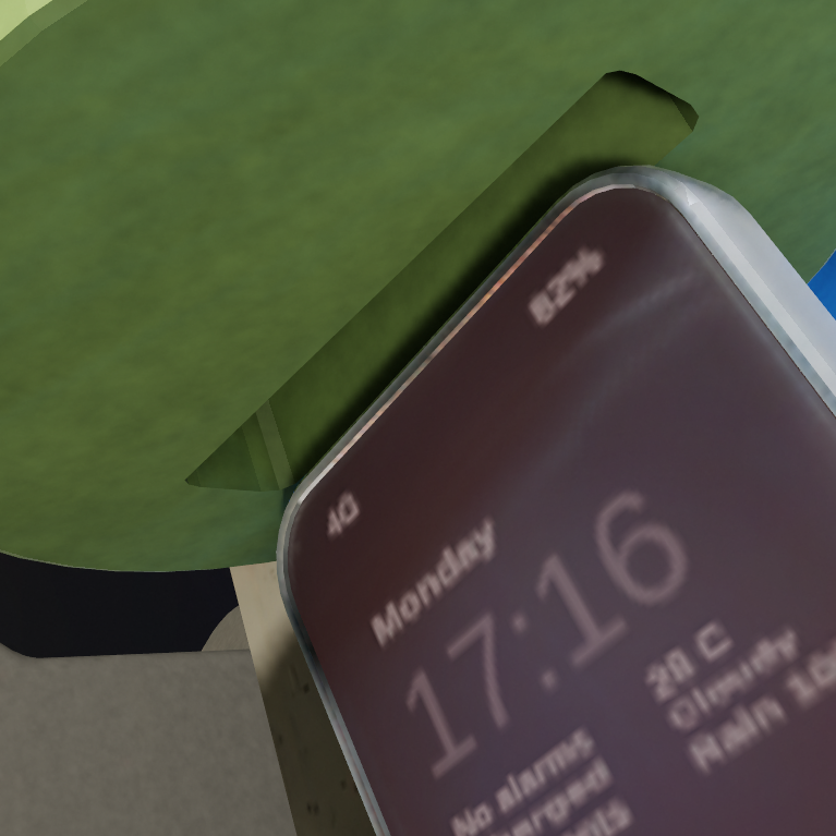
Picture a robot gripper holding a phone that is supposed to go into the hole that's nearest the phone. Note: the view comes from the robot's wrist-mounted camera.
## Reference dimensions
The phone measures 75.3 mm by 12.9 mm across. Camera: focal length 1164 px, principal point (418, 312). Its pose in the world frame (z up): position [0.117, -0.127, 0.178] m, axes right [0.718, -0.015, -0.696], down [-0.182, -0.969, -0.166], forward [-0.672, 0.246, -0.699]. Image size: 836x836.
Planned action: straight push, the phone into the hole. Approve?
Not yet. Swing the phone's rear end 5° to the left, pivoting on its leading end. Then push it straight in.

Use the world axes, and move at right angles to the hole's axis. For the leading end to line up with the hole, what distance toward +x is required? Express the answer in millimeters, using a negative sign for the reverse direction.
-0.5

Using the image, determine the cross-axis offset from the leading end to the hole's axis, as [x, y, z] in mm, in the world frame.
[-0.5, -0.3, 2.1]

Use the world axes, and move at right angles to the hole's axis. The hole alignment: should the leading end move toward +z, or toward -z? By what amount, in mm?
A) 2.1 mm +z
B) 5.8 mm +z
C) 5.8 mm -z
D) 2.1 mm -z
A

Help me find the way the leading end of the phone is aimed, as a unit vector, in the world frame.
[-0.51, 0.86, 0.05]

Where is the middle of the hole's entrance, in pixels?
(419, 318)

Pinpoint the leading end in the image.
(448, 351)

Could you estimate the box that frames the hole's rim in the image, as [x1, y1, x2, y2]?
[178, 63, 711, 493]

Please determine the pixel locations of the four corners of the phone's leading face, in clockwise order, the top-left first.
(585, 156), (651, 179), (344, 498), (273, 499)

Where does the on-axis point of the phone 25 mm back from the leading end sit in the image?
(547, 526)

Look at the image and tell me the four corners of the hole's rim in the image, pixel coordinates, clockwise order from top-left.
(178, 485), (616, 63), (711, 115), (284, 493)

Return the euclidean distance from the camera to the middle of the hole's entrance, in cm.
14.1 cm

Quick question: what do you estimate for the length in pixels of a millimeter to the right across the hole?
8.2

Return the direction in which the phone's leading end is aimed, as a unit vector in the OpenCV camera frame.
[-0.41, -0.75, 0.52]

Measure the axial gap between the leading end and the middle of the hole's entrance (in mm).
5.0 mm

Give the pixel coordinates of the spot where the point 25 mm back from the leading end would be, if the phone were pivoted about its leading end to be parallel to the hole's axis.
(527, 535)

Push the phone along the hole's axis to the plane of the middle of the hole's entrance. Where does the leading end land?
(434, 318)
